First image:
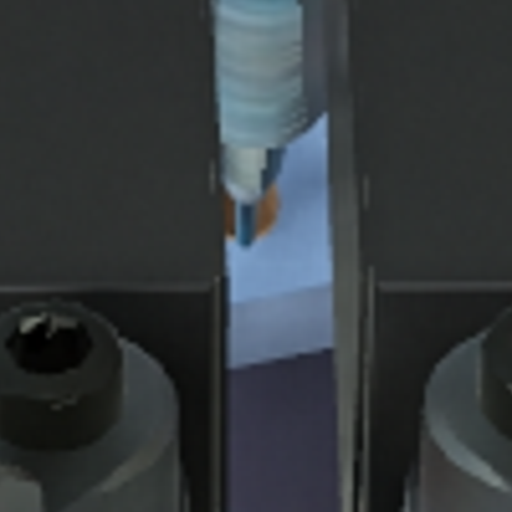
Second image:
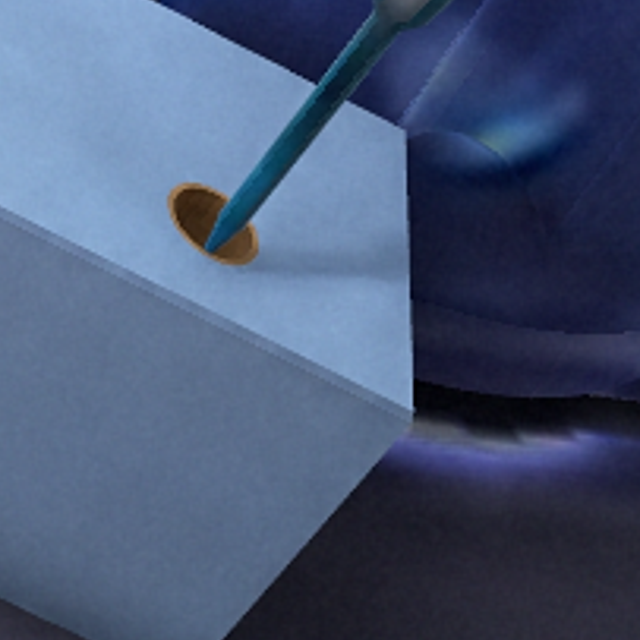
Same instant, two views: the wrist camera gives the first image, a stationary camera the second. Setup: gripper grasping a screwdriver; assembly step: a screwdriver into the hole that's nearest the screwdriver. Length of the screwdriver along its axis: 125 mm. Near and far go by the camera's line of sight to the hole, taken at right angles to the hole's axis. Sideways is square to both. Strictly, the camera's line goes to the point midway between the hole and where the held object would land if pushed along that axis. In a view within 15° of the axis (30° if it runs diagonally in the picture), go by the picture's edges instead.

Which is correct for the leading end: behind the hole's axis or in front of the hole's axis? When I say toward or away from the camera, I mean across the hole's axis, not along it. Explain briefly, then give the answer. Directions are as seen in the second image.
The second image: leading end at (208, 250), hole at (213, 223)
The first image: leading end at (245, 245), hole at (242, 203)
Let g be the gap along the axis, d the offset away from the second image's camera, and s the offset to the right in the second image
s ≈ 0.7 mm
In the second image it looks -1.3 mm out along the axis: 0.86 g + 0.51 d = -1.3
In the first image it looks -3.4 mm out along the axis: 0.26 g + 0.96 d - 0.09 s = -3.4
Solving: g = 0.7 mm, d = -3.7 mm
=> In front
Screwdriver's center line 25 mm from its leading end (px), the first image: (246, 153)
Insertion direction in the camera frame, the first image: [0.03, 0.29, 0.96]
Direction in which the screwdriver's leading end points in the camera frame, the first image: [0.04, 0.31, 0.95]
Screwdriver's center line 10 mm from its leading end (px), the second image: (307, 121)
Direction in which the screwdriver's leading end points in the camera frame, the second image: [-0.46, 0.66, 0.59]
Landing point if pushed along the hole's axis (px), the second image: (202, 258)
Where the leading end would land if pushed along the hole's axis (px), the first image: (244, 247)
